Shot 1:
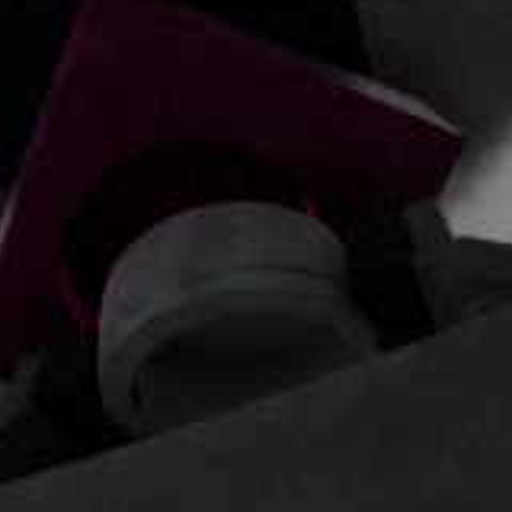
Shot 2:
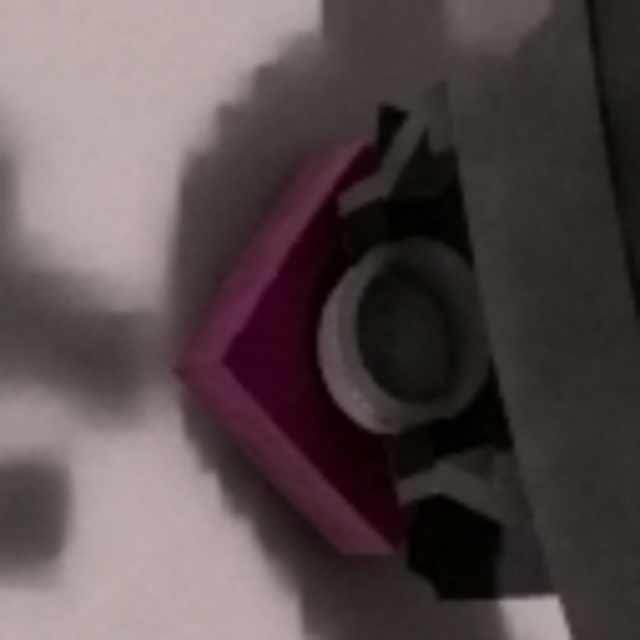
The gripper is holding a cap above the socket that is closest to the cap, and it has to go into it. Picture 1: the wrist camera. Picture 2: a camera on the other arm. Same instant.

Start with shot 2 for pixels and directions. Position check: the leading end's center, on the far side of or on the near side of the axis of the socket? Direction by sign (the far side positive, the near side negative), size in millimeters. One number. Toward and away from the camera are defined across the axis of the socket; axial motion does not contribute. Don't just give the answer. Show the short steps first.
Shot 2: leading end at (388, 348), socket at (373, 333)
Shot 1: leading end at (228, 287), socket at (194, 267)
Let g be the gap along the axis, d the offset away from shot 2's camera, and s the offset downward in shot 2
s ≈ 3.9 mm
In shot 2 it looks 3.4 mm out along the axis: 0.64 g + 0.77 d - 0.01 s = 3.4
In shot 1 it looks 4.4 mm out along the axis: 0.46 g - 0.87 d - 0.18 s = 4.4
Solving: g = 7.6 mm, d = -1.8 mm
Answer: -1.8
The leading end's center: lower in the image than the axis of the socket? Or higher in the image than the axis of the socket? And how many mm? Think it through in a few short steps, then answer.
Leading end at (388, 348), socket at (373, 333)
Gap along the axis ≈ 7.6 mm
Pushed straight in, it lands at (369, 351)
Its miss has a component of 17.7 px toward the bottom of the picture
Scale that way ≈ 4.51 px/mm
Offset = 17.7 / 4.51 = 3.9 mm
Answer: Lower, 3.9 mm
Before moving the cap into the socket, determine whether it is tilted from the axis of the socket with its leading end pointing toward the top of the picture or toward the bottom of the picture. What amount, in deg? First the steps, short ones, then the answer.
Leading end at (388, 348)
10 mm back along its center line: (403, 338)
If it were straight, that would be at (415, 344)
The difference has a component of 7.6 px toward the top of the picture
At about 4.68 px/mm, that's 7.6 / 4.68 = 1.6 mm
Its tail end leans asin(1.6 / 10) = 9° that way, so its leading end points toward the bottom of the picture
Answer: Down, 9°
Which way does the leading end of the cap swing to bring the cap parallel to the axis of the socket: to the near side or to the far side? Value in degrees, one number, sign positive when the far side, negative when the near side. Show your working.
If it were straight, the cap would be seen about 41° from end-on
It's seen about 25° from end-on
Its tail end leans 41 - 25 = 16° to the near side, so its leading end points to the far side
Answer: -16
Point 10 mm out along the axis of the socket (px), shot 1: (202, 296)
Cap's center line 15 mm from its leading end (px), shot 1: (241, 364)
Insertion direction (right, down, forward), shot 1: [-0.19, -0.36, 0.91]
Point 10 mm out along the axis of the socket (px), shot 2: (398, 328)
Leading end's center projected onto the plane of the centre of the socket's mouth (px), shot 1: (221, 265)
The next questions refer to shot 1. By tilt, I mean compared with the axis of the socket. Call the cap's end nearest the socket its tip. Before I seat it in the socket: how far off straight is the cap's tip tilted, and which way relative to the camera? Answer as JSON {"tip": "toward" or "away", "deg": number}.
{"tip": "toward", "deg": 18}
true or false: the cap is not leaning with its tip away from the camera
true
